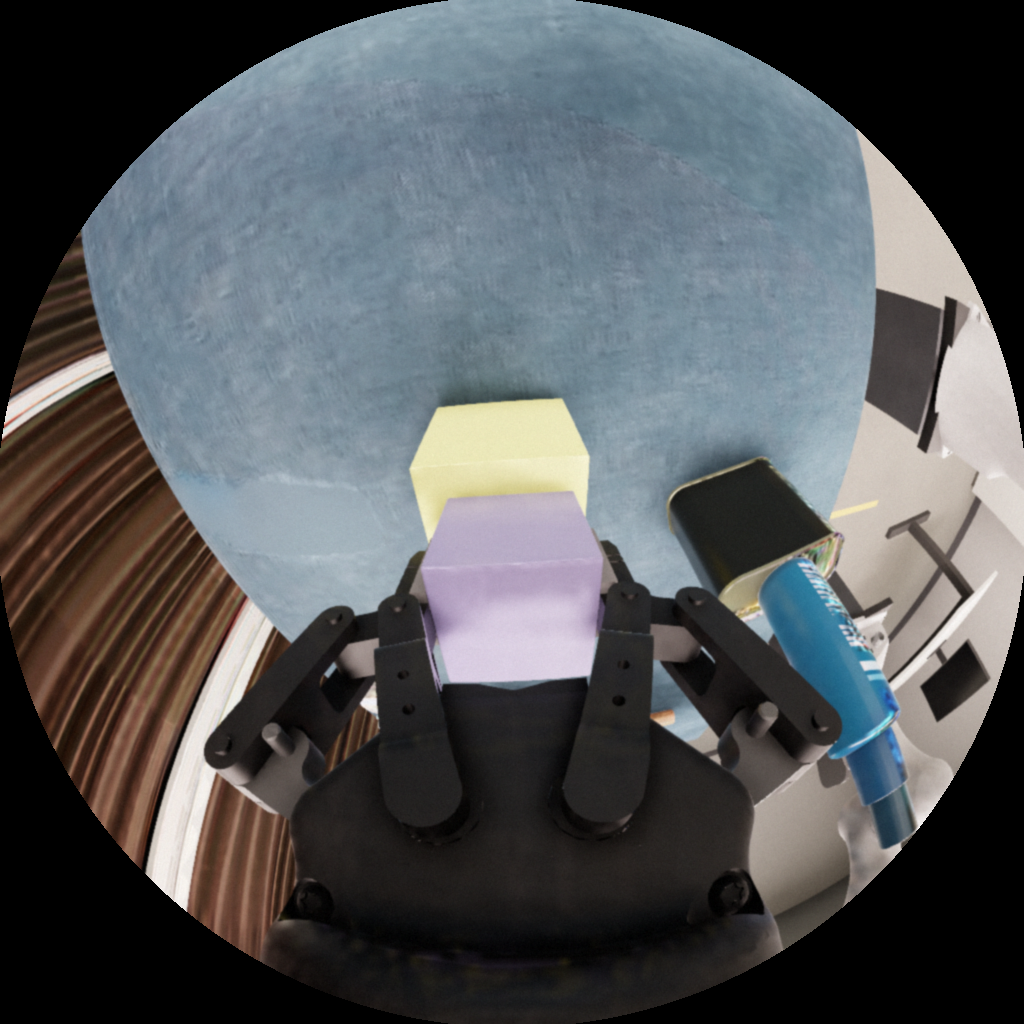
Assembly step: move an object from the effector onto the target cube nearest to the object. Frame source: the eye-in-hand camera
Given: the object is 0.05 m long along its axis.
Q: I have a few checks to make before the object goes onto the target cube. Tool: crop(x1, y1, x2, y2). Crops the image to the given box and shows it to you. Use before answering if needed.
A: crop(390, 350, 730, 690)
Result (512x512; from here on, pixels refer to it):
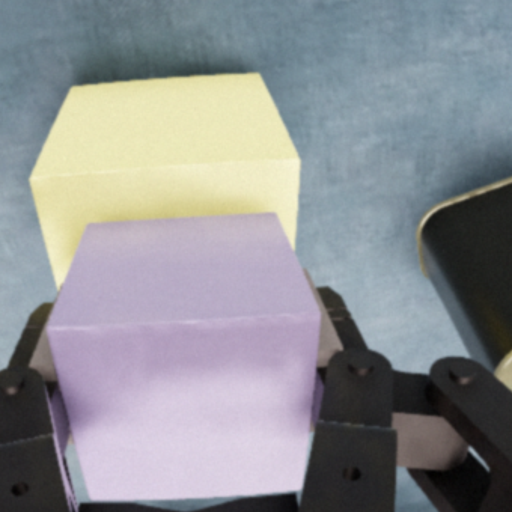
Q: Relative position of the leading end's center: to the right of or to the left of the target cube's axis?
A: right
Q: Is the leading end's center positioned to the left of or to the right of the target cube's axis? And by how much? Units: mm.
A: right, 3.6 mm
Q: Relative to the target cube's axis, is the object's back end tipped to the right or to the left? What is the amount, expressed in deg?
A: left, 1°
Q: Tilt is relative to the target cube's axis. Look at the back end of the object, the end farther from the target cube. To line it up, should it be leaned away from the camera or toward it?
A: Away
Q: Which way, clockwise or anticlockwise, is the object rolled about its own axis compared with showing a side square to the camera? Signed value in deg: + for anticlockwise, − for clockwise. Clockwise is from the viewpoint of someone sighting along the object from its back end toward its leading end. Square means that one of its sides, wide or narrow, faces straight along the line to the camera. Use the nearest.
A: 2
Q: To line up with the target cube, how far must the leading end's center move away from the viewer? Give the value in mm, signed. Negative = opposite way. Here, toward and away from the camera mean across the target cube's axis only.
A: -3.0
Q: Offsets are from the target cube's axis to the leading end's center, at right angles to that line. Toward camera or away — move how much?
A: 3.0 mm toward the camera.
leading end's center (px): (186, 299)
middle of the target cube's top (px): (173, 275)
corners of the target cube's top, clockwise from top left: (27, 177), (302, 158), (286, 348), (77, 360)
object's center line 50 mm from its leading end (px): (190, 424)
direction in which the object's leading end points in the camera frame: [-0.01, -0.42, 0.91]
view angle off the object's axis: 31°
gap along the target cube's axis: 7.3 mm
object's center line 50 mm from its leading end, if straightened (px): (193, 454)
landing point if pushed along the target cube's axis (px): (185, 282)
